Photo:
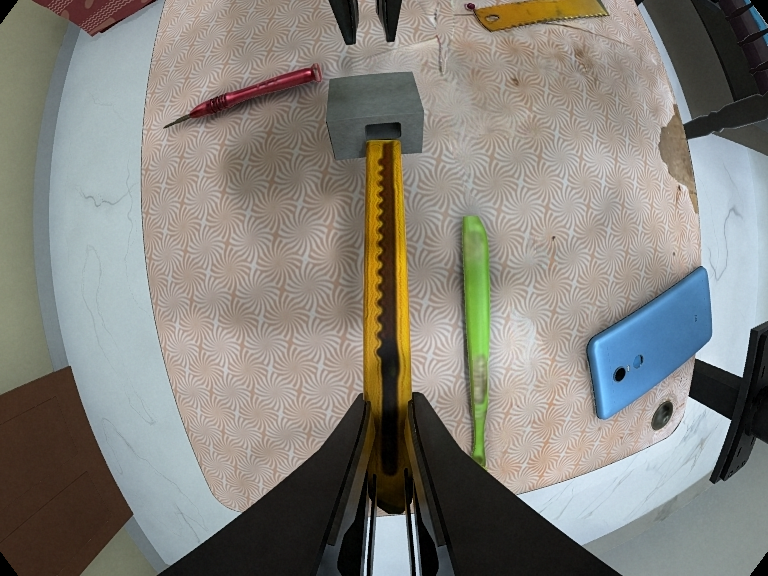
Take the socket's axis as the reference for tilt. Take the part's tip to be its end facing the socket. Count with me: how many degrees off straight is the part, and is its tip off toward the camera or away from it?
3 degrees, toward the camera.

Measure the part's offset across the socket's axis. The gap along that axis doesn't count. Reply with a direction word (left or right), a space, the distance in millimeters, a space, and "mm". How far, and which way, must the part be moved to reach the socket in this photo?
right 0.6 mm

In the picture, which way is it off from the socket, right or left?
left

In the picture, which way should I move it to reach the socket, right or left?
right

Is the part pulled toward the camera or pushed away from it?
pushed

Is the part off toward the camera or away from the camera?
away from the camera

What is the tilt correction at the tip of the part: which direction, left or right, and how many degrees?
Left, 4°

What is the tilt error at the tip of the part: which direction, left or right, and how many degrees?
Right, 4°
